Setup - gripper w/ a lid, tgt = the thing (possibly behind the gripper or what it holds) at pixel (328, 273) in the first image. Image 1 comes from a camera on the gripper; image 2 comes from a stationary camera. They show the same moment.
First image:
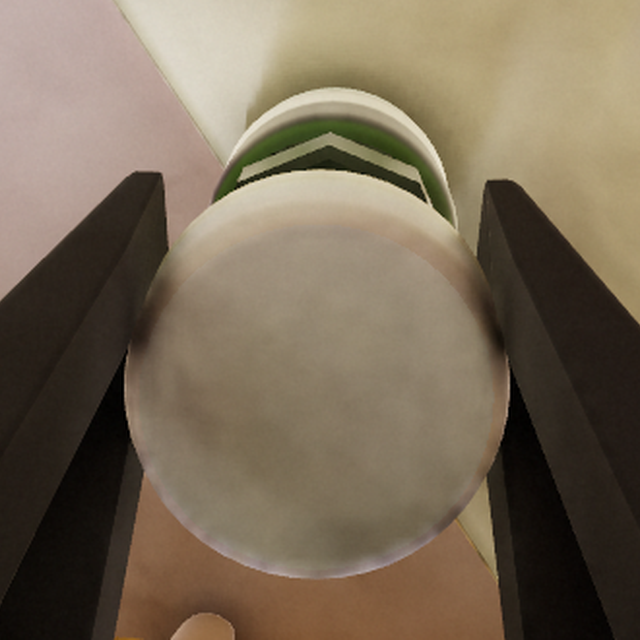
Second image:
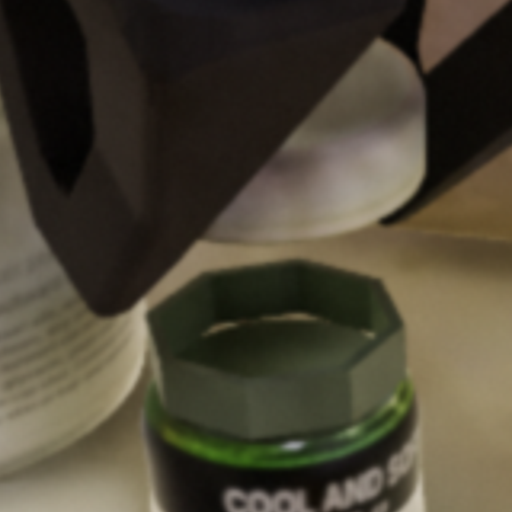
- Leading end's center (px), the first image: (320, 345)
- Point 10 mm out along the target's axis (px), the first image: (325, 309)
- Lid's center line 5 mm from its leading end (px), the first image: (318, 373)
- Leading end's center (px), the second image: (261, 165)
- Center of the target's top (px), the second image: (273, 319)
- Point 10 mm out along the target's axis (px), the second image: (266, 232)
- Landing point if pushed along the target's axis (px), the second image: (273, 321)
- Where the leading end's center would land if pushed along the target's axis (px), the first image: (326, 276)
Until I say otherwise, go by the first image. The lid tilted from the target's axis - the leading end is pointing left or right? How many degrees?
Left, 0.7 deg
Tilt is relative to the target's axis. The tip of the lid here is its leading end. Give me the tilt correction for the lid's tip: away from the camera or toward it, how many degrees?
Away from the camera, 3.7°
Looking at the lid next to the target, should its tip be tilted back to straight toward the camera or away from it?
Its tip should be tilted back away from the camera.
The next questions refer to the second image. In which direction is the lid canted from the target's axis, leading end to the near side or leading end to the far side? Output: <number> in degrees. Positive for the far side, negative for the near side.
2.9
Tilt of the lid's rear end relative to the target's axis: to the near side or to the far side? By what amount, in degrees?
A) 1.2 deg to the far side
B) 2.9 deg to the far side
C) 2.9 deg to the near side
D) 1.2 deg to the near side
C
